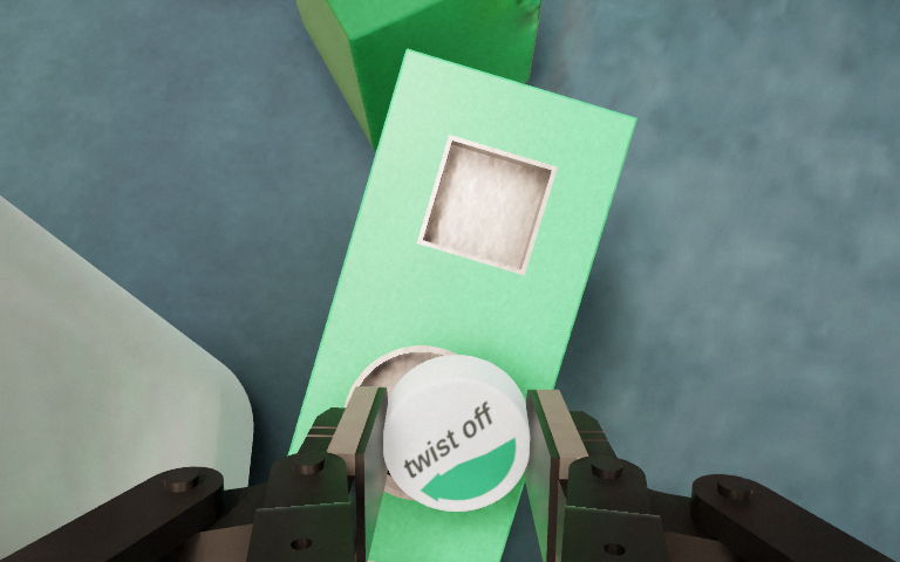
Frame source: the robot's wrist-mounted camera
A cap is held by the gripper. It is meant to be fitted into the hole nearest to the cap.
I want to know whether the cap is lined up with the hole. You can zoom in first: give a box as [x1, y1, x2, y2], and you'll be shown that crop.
[300, 242, 620, 562]
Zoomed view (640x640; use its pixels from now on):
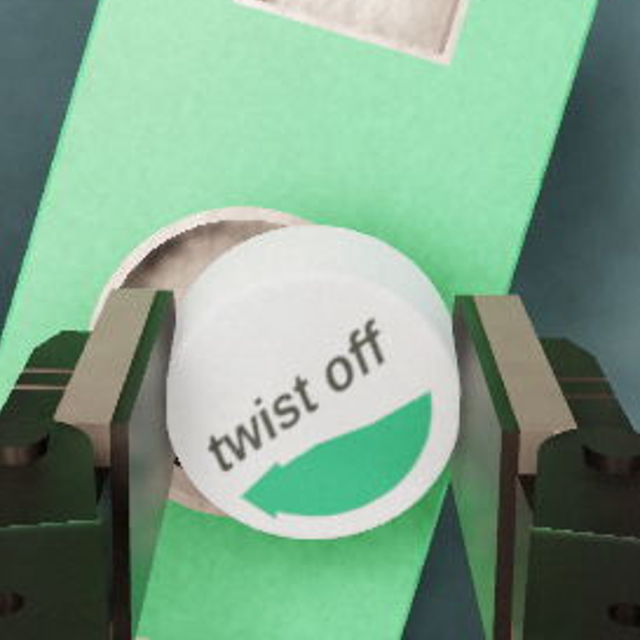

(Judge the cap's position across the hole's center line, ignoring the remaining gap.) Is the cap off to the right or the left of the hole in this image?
The right

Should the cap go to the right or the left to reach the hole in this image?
The left

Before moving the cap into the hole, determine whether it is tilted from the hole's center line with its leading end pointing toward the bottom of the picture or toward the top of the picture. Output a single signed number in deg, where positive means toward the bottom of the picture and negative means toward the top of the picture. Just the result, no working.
-12

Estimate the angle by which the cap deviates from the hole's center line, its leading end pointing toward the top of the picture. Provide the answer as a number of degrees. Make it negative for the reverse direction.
12

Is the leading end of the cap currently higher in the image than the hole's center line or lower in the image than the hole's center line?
higher

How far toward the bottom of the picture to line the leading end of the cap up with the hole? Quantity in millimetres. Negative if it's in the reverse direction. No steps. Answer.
2
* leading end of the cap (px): x=313, y=358
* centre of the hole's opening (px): x=242, y=363
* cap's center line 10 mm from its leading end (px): x=313, y=400
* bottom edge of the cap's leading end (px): x=313, y=485
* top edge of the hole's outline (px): x=242, y=219
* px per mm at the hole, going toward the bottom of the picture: 8.3
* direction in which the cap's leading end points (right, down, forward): [0.01, -0.26, 0.97]
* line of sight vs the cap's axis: 27°
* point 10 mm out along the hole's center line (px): x=238, y=386

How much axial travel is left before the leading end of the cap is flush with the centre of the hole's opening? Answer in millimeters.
Hard to tell when looking along the axis: probably 0 to 10 mm. A look from the side would settle it.
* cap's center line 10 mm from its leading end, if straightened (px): x=313, y=382
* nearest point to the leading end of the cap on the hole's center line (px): x=240, y=374
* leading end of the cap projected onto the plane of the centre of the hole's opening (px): x=312, y=348
